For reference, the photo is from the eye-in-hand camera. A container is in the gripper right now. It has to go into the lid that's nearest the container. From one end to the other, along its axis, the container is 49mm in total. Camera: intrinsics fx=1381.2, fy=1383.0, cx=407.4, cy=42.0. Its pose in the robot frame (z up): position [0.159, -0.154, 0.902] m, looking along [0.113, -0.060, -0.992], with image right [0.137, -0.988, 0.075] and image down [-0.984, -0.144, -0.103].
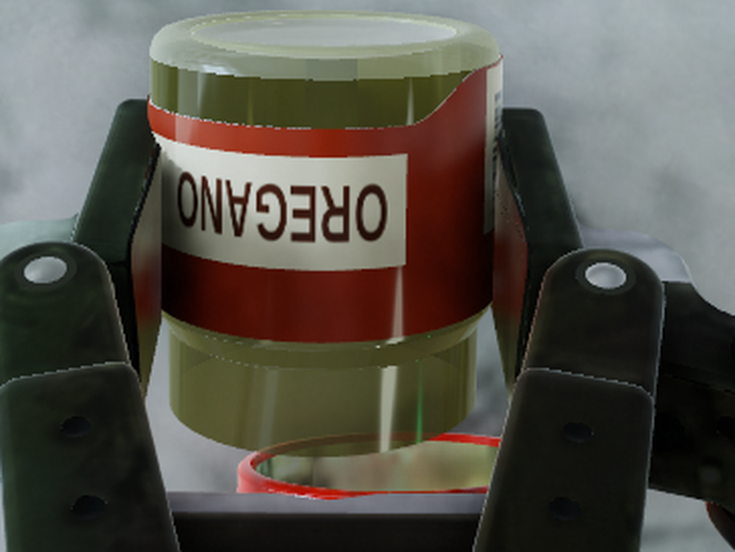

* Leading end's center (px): (323, 392)
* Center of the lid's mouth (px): (400, 459)
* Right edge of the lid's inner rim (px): (550, 457)
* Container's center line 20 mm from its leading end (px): (324, 244)
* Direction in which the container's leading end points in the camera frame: [-0.01, 0.99, 0.14]
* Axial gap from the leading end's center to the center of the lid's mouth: 9.9 mm
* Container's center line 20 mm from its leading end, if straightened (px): (322, 238)
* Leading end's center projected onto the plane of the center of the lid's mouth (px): (323, 469)
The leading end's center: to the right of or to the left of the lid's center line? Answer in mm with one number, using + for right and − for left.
-10.2
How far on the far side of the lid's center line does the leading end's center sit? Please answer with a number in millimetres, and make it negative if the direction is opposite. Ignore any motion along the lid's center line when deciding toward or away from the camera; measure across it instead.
-5.3
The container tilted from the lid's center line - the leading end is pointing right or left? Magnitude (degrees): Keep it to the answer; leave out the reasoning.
1° left
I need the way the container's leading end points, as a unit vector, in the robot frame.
[-0.96, -0.14, -0.24]
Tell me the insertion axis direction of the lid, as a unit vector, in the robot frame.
[-0.99, -0.15, 0.00]
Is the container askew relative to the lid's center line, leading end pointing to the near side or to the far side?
Far side
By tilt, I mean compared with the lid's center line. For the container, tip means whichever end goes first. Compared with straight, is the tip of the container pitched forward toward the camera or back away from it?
The tip is pitched back away from the camera.
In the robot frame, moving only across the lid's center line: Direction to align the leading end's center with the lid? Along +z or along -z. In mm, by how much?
4.9 mm -z
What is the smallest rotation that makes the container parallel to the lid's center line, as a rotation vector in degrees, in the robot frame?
[-2, 14, 0]
